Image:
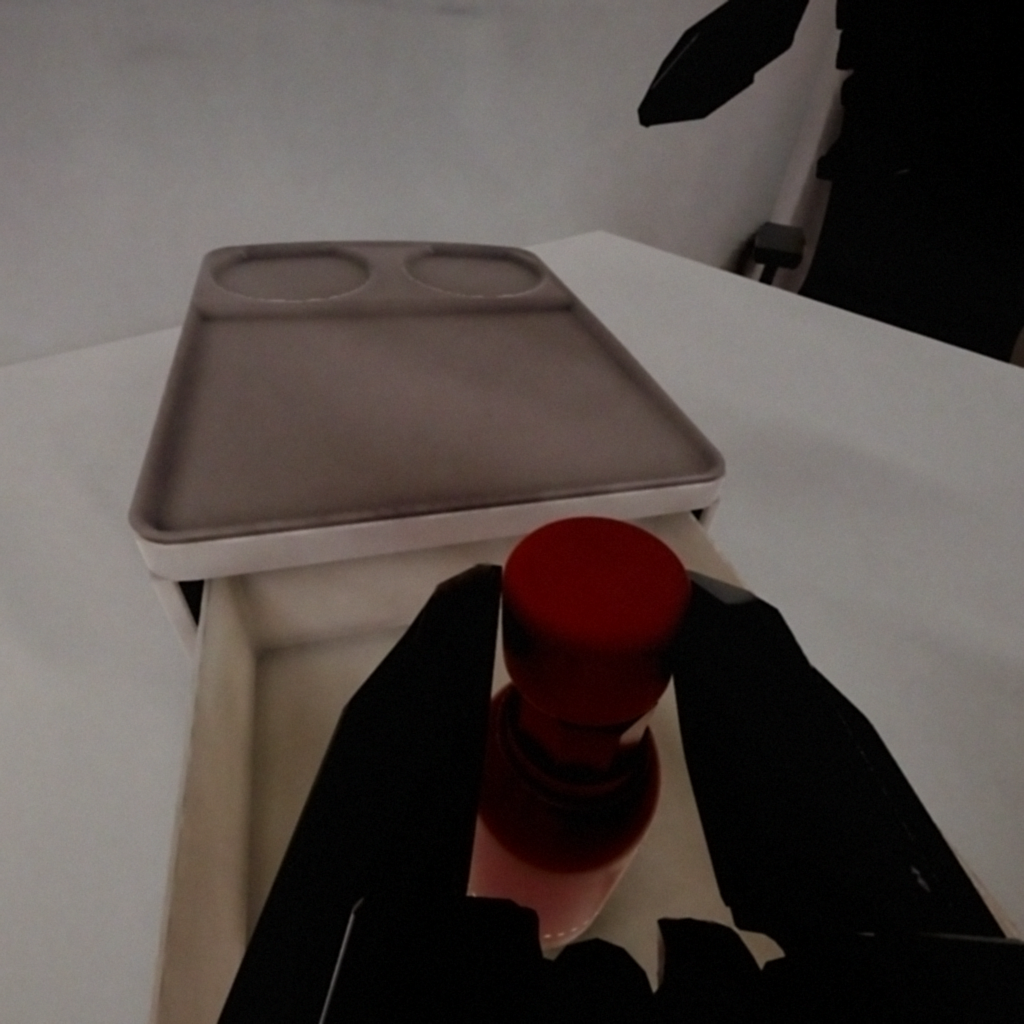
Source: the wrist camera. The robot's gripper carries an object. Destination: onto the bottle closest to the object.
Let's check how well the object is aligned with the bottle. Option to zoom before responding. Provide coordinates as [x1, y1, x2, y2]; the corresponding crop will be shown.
[420, 530, 670, 780]
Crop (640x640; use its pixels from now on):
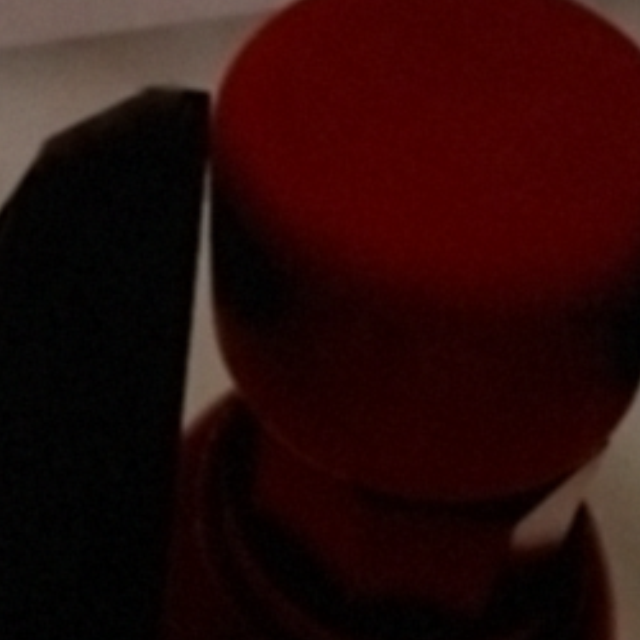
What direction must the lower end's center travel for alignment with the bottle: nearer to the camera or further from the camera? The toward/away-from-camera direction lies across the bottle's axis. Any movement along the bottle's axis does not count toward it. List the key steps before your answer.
Lower end at (426, 305), bottle at (440, 359)
Gap along the axis ≈ 3.4 mm
Pushed straight on, it lands at (418, 333)
Its miss has a component of 17.5 px further from the camera
Scale that way ≈ 11.48 px/mm
Offset = 17.5 / 11.48 = 1.5 mm
Final answer: nearer
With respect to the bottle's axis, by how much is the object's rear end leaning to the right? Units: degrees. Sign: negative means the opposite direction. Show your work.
Lower end at (426, 305)
20 mm back along its center line: (453, 107)
If it were straight, that would be at (482, 112)
The difference has a component of 28.8 px to the left
At about 16.4 px/mm, that's 28.8 / 16.4 = 1.8 mm
Its rear end leans asin(1.8 / 20) = 5° that way, so its lower end points to the right
Final answer: -5
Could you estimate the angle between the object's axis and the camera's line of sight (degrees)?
37
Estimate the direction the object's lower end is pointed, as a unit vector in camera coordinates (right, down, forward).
[0.00, 0.77, 0.64]
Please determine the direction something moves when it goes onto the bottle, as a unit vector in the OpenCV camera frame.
[-0.09, 0.75, 0.65]
